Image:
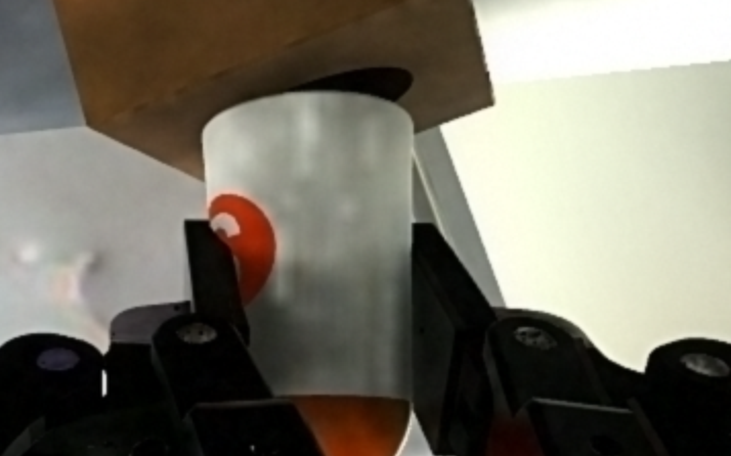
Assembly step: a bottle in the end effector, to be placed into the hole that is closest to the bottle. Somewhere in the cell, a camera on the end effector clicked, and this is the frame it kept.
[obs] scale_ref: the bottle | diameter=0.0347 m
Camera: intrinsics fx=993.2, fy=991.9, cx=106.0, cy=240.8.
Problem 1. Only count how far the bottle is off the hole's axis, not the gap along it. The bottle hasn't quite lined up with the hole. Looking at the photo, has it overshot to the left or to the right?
It has overshot to the left.
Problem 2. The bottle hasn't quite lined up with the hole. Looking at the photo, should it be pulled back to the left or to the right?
It should be pulled back to the right.
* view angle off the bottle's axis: 69°
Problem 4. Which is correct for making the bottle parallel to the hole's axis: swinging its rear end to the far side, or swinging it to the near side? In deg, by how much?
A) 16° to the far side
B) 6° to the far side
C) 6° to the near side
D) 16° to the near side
B
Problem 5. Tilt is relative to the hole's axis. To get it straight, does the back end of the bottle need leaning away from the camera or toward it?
Away from the camera
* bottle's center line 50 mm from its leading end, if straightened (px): (399, 419)
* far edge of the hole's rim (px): (319, 137)
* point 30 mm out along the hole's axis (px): (364, 273)
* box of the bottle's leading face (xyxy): [202, 88, 412, 163]
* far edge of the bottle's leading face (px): (313, 162)
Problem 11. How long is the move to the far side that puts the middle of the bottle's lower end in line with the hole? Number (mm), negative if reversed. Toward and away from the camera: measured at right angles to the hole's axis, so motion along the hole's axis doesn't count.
+9
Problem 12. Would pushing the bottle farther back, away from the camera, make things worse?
No
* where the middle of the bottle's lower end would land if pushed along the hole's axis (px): (296, 103)
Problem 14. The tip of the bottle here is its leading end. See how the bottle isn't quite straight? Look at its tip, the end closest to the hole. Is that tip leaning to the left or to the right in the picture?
Right
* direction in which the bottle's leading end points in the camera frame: [0.01, -0.97, 0.25]
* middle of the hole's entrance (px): (312, 113)
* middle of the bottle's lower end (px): (305, 129)
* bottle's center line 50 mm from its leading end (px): (316, 429)
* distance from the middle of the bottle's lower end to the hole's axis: 9 mm
